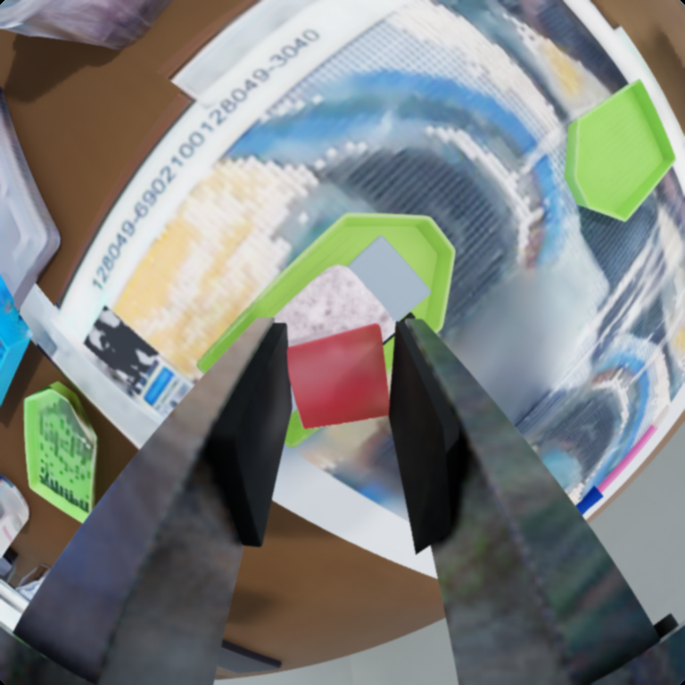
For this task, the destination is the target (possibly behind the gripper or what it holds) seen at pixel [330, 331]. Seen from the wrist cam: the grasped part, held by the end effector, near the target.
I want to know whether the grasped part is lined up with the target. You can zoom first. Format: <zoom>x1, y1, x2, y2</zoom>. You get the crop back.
<zoom>190, 240, 420, 470</zoom>
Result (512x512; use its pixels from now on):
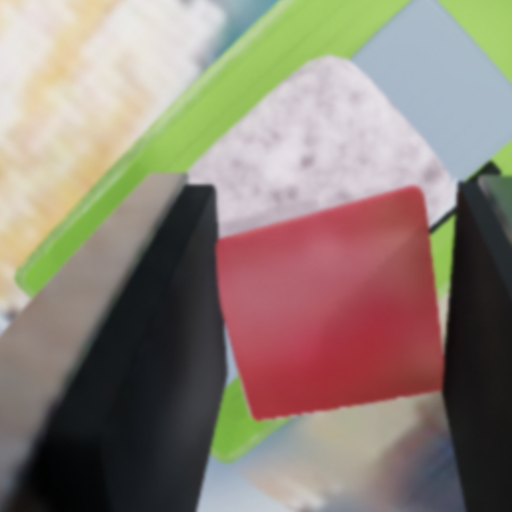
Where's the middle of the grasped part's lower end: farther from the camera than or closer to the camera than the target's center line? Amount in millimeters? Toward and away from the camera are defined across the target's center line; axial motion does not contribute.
farther, 2.2 mm
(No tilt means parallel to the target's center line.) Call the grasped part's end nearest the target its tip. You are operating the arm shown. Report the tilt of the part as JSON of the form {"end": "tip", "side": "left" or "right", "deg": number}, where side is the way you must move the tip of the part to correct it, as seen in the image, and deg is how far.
{"end": "tip", "side": "left", "deg": 5}
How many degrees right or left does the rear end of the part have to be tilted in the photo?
5° right.
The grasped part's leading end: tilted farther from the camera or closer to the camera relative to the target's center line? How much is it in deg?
closer, 3 degrees
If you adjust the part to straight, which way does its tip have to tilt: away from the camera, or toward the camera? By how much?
Away from the camera, 3 degrees
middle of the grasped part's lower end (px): [330, 307]
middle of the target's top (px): [312, 204]
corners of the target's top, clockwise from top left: [163, 209], [332, 54], [459, 199], [295, 338]
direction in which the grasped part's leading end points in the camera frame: [-0.01, -0.39, 0.92]
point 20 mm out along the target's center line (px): [321, 252]
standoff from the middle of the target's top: 30.6 mm
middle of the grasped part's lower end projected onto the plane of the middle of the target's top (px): [314, 218]
